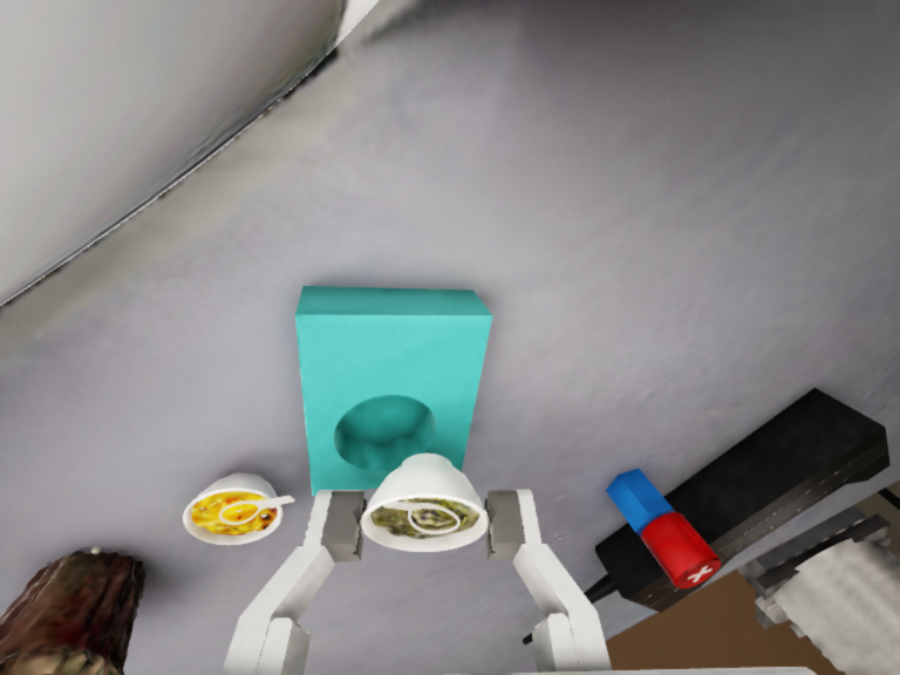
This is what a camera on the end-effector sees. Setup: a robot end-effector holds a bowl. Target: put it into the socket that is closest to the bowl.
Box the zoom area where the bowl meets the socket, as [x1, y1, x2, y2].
[280, 270, 600, 590]
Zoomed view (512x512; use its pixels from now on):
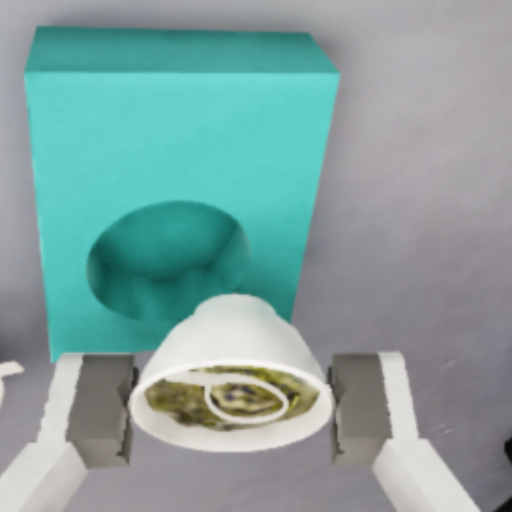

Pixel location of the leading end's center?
(235, 317)

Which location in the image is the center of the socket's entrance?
(171, 265)

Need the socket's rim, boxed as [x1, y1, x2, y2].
[85, 200, 250, 321]

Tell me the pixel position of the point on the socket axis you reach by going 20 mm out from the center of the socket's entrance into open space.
(179, 327)

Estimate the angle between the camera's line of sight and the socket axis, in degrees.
45°

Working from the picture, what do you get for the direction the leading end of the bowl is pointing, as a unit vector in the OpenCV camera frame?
[-0.02, -0.64, 0.77]

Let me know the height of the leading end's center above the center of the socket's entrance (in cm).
1.95 cm

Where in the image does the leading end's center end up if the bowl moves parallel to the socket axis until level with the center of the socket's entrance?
(221, 258)

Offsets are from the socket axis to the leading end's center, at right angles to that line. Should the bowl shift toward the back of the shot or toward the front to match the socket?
Toward the front

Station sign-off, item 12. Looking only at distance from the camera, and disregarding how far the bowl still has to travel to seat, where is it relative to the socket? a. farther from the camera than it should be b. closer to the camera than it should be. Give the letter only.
a

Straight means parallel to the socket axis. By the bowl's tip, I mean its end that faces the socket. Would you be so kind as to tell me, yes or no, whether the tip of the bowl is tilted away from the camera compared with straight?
No

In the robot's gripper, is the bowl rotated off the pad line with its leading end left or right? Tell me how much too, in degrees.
0°

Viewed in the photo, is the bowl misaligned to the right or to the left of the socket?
Right

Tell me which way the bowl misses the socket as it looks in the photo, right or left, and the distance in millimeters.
Right, 13.2 millimeters

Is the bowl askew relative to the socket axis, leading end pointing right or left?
Right

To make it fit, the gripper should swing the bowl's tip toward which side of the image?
Left
